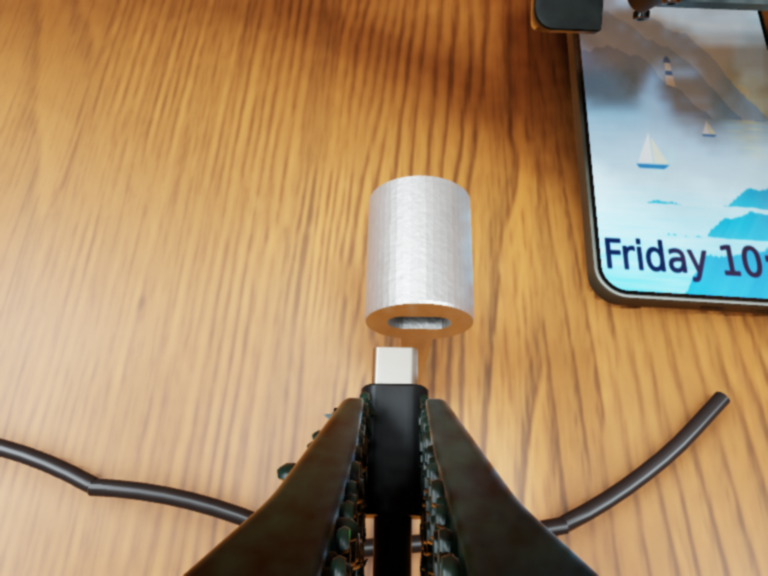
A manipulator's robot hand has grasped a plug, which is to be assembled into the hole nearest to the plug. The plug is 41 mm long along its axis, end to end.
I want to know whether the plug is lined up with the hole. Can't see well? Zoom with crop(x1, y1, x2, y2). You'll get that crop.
crop(130, 116, 590, 576)
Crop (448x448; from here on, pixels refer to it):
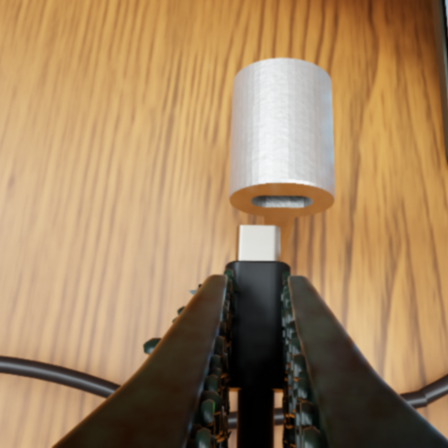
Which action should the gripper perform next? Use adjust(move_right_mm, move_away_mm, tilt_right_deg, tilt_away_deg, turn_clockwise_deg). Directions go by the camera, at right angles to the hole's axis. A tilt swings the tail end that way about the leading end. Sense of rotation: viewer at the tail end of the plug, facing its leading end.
adjust(4.5, 7.3, 0, 4, 0)
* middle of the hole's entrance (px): (281, 201)
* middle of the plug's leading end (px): (258, 227)
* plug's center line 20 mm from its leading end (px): (256, 335)
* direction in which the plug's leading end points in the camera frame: [0.02, -0.89, 0.46]
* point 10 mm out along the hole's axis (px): (281, 249)
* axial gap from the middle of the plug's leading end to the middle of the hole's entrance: 7.8 mm
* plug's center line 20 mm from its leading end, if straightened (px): (256, 336)
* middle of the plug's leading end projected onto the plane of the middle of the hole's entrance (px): (259, 188)
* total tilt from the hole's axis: 4°
